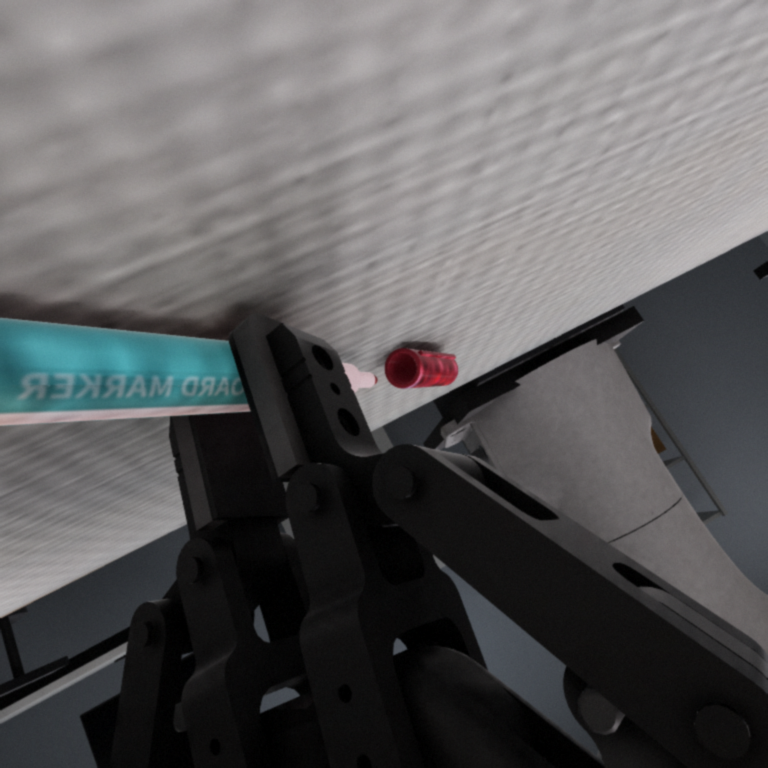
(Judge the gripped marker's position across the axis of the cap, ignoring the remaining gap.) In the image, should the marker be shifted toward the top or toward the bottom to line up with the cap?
Toward the top

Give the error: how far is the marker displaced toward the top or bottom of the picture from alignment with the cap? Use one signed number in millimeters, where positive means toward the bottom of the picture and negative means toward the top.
+4 mm
